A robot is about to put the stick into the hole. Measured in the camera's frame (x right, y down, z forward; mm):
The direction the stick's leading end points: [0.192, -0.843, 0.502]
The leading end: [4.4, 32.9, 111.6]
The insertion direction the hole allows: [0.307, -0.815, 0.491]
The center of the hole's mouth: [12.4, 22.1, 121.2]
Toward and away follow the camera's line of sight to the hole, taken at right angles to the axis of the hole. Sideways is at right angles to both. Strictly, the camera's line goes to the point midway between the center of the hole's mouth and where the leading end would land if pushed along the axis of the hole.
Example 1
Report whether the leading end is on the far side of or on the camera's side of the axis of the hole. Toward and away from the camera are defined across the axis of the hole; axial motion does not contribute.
Camera's side
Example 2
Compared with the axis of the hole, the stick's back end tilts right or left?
Right
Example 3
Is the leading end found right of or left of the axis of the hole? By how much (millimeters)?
Left, 3.3 mm
